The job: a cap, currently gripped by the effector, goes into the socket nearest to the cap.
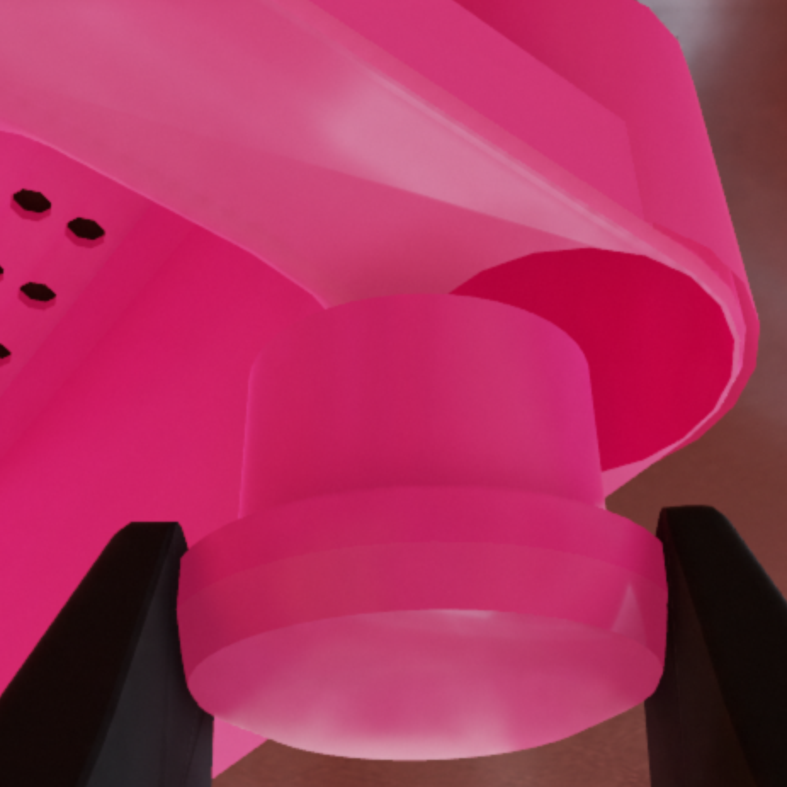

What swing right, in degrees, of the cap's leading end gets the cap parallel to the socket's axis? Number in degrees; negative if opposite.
-1

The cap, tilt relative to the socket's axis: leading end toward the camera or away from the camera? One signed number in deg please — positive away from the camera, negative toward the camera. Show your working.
Leading end at [420, 388]
20 mm back along its center line: [427, 690]
If it were straight, that would be at [425, 657]
The difference has a component of 40.9 px away from the camera
At about 9.17 px/mm, that's 40.9 / 9.17 = 4.5 mm
Its tail end leans asin(4.5 / 20) = 13° that way, so its leading end points toward the camera
Answer: -13

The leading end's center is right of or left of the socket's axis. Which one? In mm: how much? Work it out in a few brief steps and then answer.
Leading end at [420, 388], socket at [569, 372]
Gap along the axis ≈ 7.0 mm
Pushed straight in, it lands at [418, 312]
Its miss has a component of 145.5 px left
Scale that way ≈ 14.15 px/mm
Offset = 145.5 / 14.15 = 10.3 mm
Answer: Left, 10.3 mm

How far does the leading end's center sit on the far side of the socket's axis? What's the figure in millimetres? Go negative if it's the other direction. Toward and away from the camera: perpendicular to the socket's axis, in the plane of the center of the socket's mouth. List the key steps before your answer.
Leading end at [420, 388], socket at [569, 372]
Gap along the axis ≈ 7.0 mm
Pushed straight in, it lands at [418, 312]
Its miss has a component of 70.9 px toward the camera
Scale that way ≈ 9.92 px/mm
Offset = 70.9 / 9.92 = 7.1 mm
Answer: -7.1
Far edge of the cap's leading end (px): [434, 462]
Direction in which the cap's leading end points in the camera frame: [-0.03, -0.88, 0.48]
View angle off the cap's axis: 60°
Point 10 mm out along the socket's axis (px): [583, 480]
